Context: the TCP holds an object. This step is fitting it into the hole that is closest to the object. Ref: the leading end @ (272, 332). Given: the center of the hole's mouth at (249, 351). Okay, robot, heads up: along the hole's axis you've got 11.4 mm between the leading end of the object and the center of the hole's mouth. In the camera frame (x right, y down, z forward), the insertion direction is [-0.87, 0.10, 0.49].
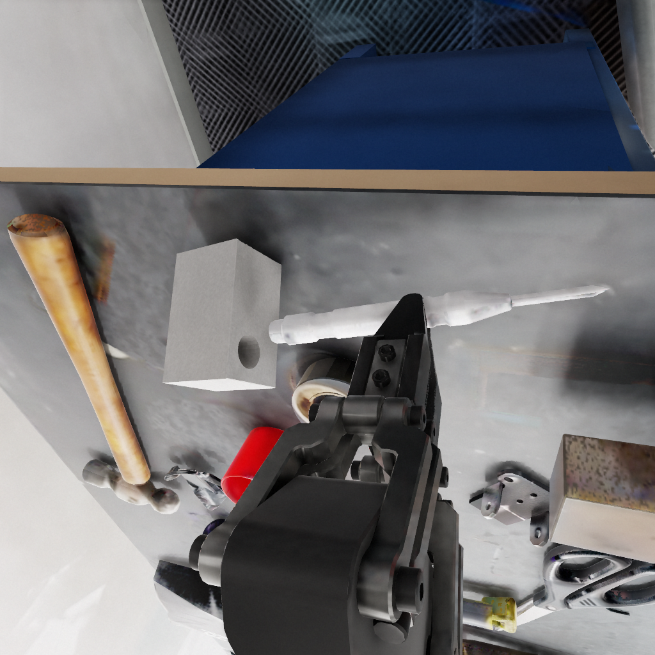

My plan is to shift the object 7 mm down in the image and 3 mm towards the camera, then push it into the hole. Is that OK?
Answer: Not yet. Tilt the object's rear end 10° towards the camera, pivoting on its leading end. Then make that move, and slide it straight in.
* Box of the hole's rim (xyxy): [237, 334, 259, 369]
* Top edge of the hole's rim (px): (247, 334)
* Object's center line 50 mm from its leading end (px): (385, 317)
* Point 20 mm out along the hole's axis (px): (286, 347)
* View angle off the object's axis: 64°
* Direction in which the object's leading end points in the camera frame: [-0.94, 0.12, 0.33]
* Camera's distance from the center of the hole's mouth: 20.4 cm
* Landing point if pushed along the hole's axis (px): (251, 334)
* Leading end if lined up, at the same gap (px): (270, 349)
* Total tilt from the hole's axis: 10°
